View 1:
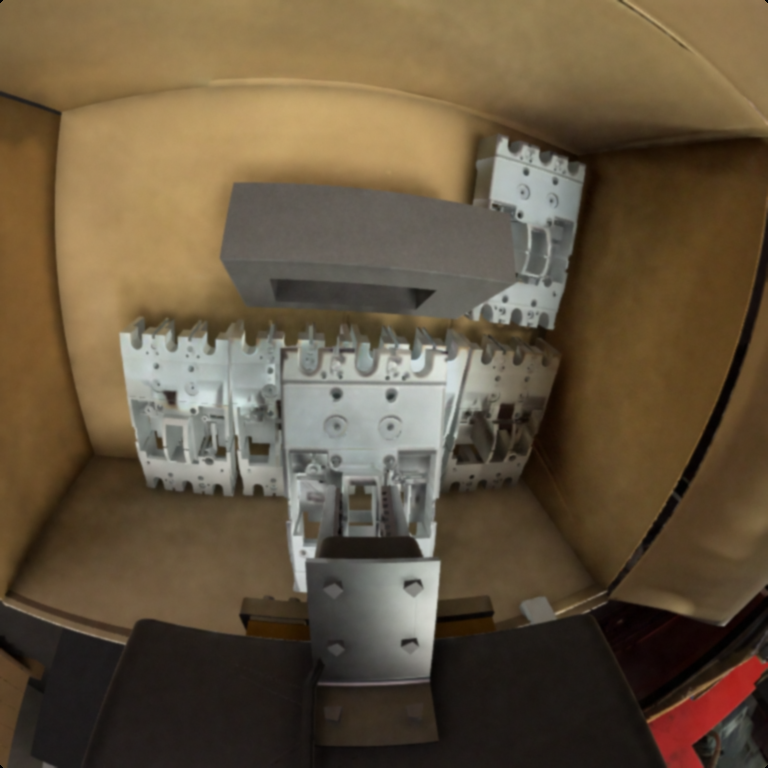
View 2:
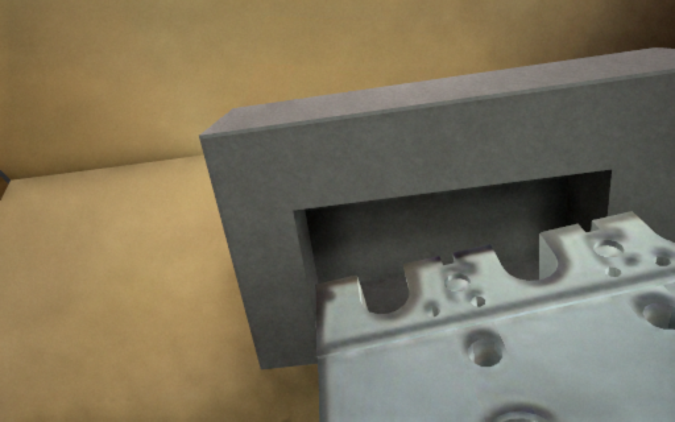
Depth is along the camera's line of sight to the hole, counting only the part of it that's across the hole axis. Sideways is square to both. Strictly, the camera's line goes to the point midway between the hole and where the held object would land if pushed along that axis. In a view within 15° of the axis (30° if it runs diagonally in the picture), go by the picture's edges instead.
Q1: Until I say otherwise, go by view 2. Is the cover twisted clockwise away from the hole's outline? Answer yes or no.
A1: No
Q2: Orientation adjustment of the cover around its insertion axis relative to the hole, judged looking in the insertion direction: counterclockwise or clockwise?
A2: clockwise
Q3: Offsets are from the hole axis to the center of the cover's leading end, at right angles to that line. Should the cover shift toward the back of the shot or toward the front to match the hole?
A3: Toward the back
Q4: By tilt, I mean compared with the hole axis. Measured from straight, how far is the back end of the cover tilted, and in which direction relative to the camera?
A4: 11.5°, away from the camera
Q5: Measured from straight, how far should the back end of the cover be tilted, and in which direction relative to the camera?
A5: 11.5°, toward the camera
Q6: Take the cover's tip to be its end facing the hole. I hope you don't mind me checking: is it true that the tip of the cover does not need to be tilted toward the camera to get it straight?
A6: Yes
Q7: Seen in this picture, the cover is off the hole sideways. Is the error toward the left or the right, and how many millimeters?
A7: Toward the right, 8 mm
